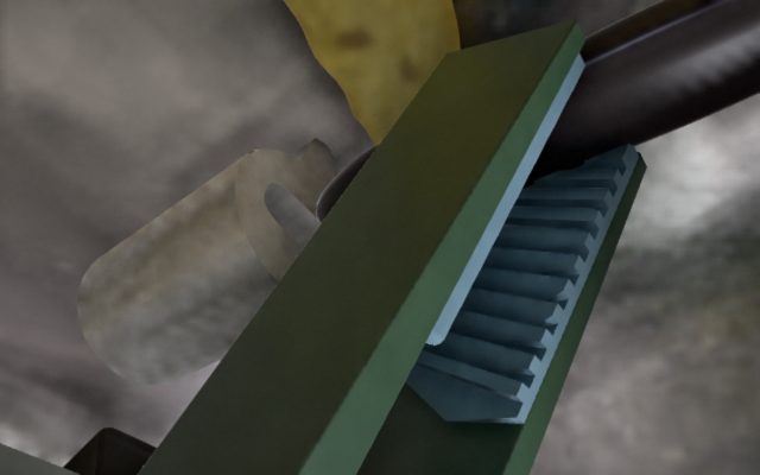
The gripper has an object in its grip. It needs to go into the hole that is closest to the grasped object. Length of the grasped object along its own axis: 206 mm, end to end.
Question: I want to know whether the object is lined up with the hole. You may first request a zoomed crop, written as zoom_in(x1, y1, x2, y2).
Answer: zoom_in(110, 0, 570, 460)
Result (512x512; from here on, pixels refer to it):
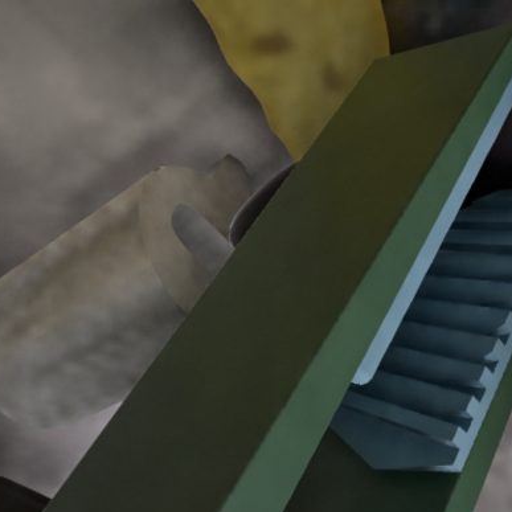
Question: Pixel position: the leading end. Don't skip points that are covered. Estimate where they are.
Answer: (240, 246)
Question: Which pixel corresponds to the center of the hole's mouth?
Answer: (214, 250)
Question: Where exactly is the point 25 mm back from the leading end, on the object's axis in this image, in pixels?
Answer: (351, 196)
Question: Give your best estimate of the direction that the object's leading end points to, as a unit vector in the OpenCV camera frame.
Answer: [-0.79, 0.32, 0.52]
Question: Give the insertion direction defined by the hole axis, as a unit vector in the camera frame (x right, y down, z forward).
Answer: [-0.79, 0.41, 0.45]
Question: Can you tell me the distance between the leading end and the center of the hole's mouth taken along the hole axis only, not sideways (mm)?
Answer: 2
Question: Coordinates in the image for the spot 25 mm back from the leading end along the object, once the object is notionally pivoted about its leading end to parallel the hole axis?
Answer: (350, 184)
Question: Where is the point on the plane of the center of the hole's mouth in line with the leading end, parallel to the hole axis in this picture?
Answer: (230, 252)
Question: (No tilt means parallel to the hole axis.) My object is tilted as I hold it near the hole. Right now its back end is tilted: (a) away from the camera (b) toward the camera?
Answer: b
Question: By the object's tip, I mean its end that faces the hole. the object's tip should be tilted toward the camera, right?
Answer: yes
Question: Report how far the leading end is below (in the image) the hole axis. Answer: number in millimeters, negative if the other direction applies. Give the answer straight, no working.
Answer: +2
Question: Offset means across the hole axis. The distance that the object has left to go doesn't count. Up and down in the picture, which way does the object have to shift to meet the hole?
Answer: Up
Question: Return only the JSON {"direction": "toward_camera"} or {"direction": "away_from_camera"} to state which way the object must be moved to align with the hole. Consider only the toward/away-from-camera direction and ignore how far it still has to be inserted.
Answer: {"direction": "toward_camera"}
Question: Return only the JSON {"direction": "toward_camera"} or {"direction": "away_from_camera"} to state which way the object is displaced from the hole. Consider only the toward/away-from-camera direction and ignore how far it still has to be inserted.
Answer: {"direction": "away_from_camera"}
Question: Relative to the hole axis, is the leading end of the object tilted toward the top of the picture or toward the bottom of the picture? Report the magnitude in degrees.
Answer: 4° up
